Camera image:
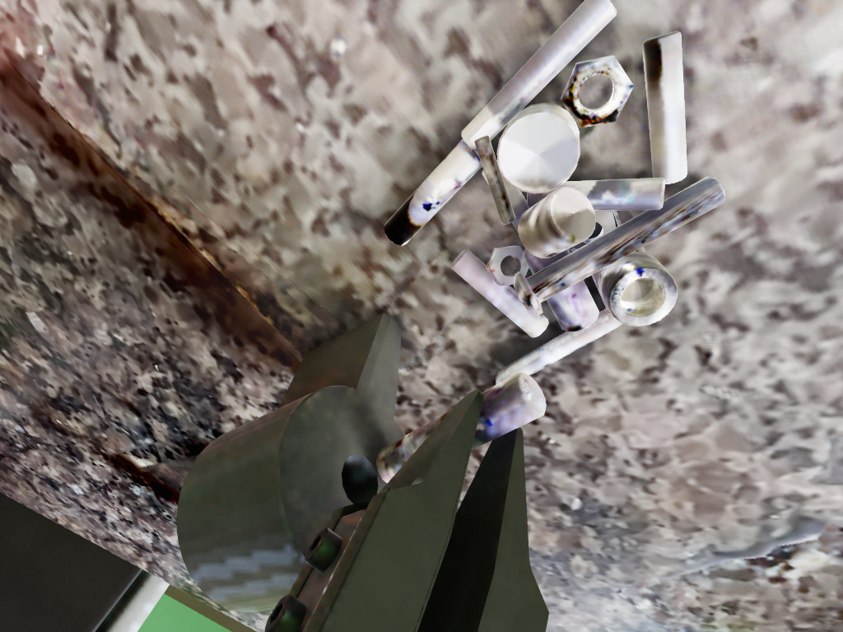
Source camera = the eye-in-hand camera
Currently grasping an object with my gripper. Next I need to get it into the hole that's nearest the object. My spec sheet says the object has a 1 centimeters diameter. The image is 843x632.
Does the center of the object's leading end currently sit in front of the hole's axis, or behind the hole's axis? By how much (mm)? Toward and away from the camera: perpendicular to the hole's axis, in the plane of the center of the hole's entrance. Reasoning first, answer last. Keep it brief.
Leading end at [389, 467], hole at [360, 480]
Gap along the axis ≈ 1.6 mm
Pushed straight in, it lands at [384, 469]
Its miss has a component of 26.3 px away from the viewer
Scale that way ≈ 2.7 px/mm
Offset = 26.3 / 2.7 = 9.7 mm
So: 9.7 mm behind

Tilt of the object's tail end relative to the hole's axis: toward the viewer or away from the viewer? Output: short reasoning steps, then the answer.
Leading end at [389, 467]
30 mm back along its center line: [478, 420]
If it were straight, that would be at [491, 435]
The difference has a component of 6.1 px toward the viewer
At about 2.04 px/mm, that's 6.1 / 2.04 = 3.0 mm
Its tail end leans asin(3.0 / 30) = 6° that way, so its leading end points away from the viewer
So: toward

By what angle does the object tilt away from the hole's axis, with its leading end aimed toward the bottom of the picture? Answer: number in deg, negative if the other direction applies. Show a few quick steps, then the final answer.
Leading end at [389, 467]
30 mm back along its center line: [478, 420]
If it were straight, that would be at [491, 435]
The difference has a component of 17.2 px toward the top of the picture
At about 4.68 px/mm, that's 17.2 / 4.68 = 3.7 mm
Its tail end leans asin(3.7 / 30) = 7° that way, so its leading end points toward the bottom of the picture
So: 7
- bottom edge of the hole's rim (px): [367, 507]
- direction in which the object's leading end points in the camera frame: [-0.69, 0.51, 0.52]
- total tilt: 9 degrees
